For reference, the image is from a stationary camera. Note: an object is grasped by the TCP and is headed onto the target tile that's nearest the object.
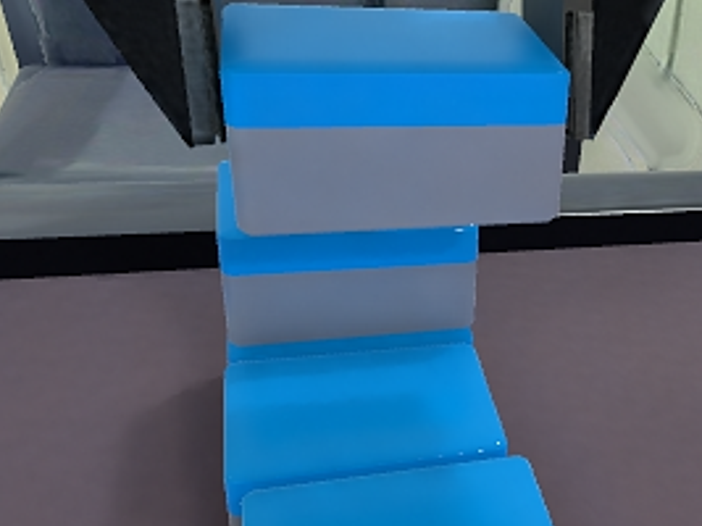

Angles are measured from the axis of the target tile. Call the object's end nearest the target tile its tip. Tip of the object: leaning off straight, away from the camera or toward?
Toward

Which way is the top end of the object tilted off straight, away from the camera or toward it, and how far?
Away from the camera, 2 degrees

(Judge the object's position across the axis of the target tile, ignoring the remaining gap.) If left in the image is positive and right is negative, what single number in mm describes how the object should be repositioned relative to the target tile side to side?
+5.8 mm

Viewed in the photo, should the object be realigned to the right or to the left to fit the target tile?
Left

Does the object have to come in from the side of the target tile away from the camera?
Yes

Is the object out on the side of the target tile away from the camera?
Yes
